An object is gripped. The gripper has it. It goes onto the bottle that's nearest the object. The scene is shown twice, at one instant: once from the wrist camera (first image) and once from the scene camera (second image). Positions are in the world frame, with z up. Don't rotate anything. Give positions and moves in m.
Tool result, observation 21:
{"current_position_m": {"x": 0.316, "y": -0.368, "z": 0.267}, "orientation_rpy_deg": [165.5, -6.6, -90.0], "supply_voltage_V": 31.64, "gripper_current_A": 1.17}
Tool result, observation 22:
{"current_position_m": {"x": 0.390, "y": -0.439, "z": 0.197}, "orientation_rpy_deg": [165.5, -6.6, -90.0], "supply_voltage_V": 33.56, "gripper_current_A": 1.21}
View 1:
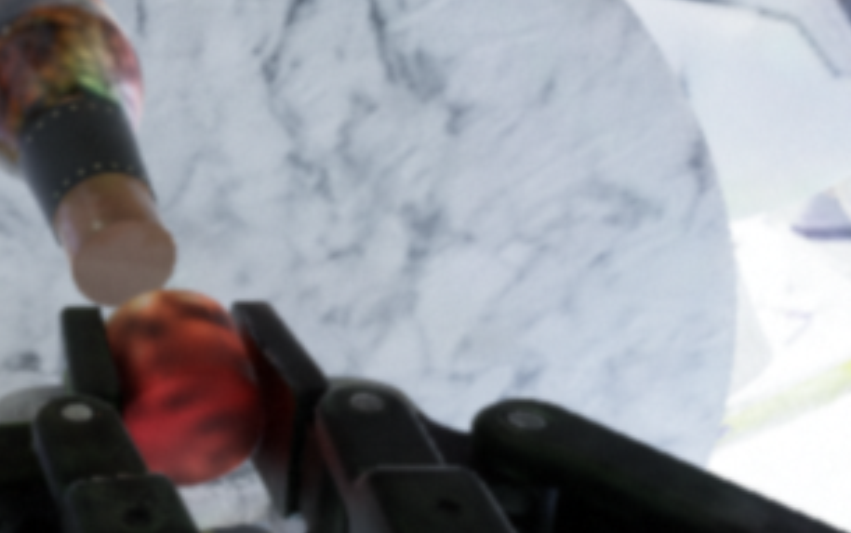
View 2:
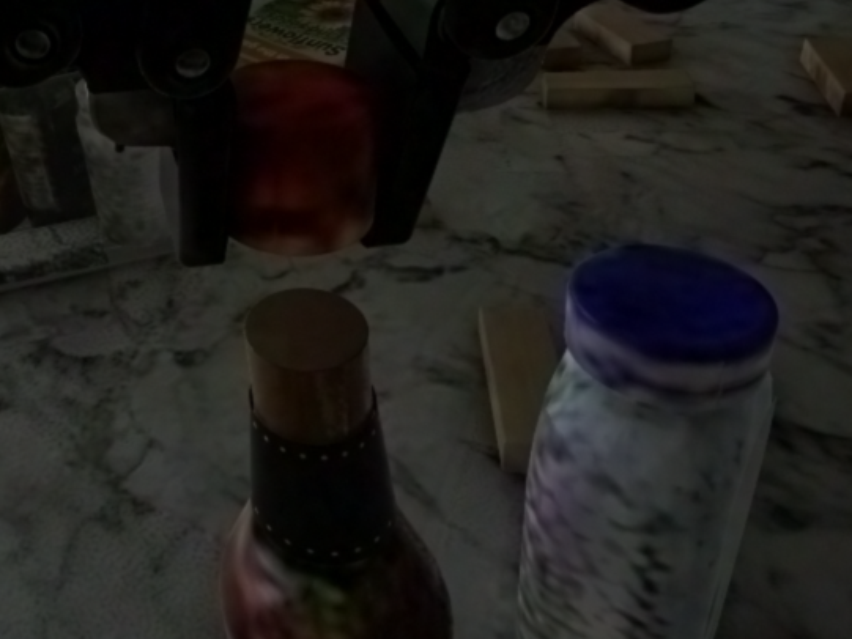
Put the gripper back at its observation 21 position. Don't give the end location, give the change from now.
{"x": -0.074, "y": 0.071, "z": 0.070}
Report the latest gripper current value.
1.21 A
